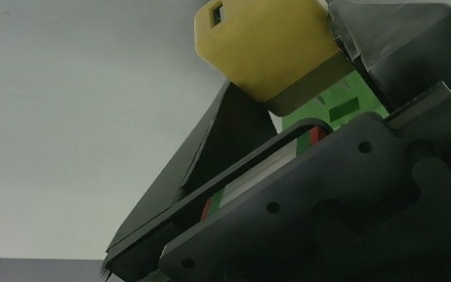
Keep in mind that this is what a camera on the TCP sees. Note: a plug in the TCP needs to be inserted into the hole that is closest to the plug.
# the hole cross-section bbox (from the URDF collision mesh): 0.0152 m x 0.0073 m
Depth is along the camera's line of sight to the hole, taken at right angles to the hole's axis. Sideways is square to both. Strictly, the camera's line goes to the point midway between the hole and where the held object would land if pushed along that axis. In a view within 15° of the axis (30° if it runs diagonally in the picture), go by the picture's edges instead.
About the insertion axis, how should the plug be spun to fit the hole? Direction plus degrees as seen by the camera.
CW 11°
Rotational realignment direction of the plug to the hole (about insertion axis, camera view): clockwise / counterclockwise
clockwise
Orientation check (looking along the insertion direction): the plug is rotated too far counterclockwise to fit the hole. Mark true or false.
True
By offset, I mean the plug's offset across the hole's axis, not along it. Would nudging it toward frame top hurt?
Yes
